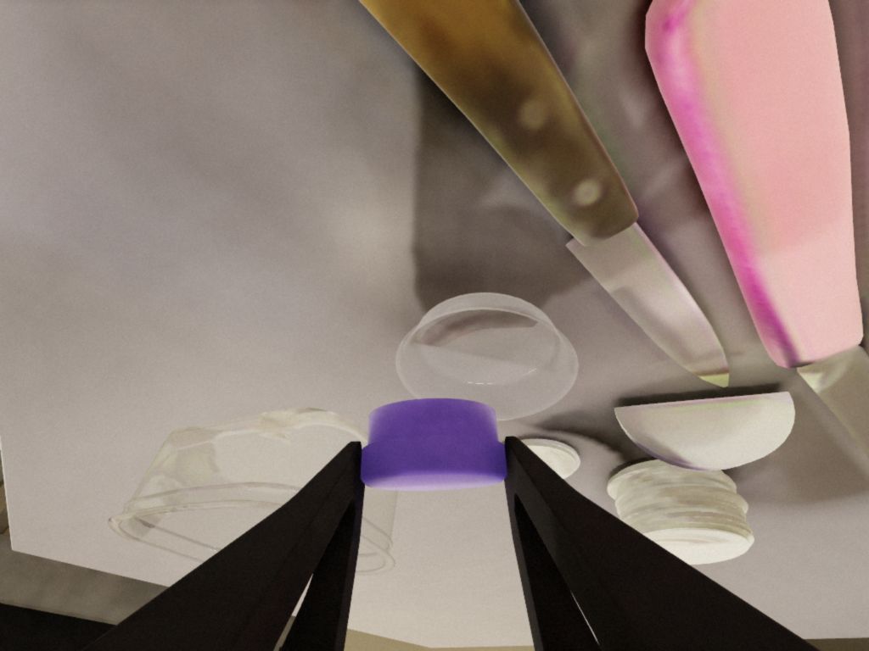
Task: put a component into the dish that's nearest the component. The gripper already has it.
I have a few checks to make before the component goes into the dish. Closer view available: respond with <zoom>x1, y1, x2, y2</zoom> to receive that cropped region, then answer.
<zoom>190, 220, 600, 630</zoom>
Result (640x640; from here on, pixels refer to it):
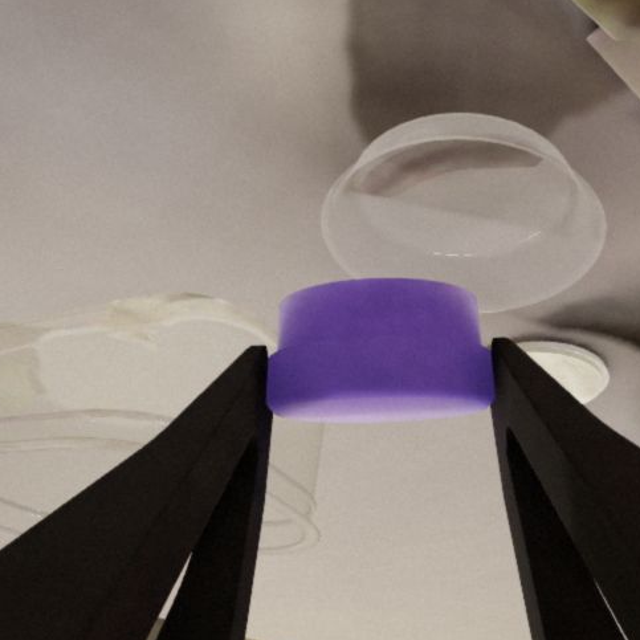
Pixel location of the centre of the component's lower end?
(378, 306)
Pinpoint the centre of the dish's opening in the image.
(459, 236)
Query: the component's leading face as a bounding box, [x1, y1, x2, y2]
[279, 277, 476, 328]
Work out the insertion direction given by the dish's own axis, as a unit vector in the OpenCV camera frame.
[0.11, -0.71, 0.70]
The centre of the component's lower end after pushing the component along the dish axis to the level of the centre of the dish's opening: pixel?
(388, 224)
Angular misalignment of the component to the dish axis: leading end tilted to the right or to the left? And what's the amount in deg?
Left, 7°
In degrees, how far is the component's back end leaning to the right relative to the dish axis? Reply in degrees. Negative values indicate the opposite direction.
+7
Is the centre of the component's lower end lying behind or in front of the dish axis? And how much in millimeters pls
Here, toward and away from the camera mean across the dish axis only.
In front, 2.2 mm
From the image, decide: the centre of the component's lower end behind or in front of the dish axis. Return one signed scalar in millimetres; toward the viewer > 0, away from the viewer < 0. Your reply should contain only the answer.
+2.2
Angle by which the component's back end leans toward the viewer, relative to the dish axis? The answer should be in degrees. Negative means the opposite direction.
-17
